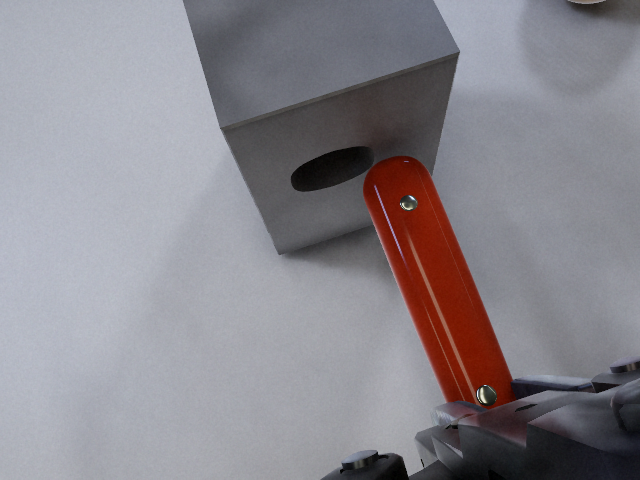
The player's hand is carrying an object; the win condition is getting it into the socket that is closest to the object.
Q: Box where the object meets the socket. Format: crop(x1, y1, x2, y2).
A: crop(160, 50, 500, 390)
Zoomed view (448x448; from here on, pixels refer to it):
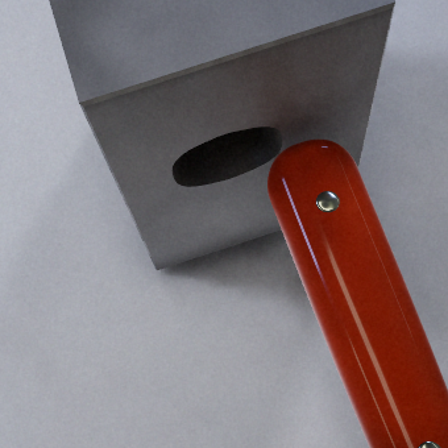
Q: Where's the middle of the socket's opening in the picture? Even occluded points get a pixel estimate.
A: [227, 157]
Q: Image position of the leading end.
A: [298, 147]
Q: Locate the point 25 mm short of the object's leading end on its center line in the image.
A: [340, 251]
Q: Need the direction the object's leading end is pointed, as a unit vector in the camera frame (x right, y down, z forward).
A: [-0.29, -0.88, 0.37]
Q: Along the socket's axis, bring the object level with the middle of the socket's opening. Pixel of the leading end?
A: [293, 134]
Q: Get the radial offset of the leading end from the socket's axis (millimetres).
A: 14.9
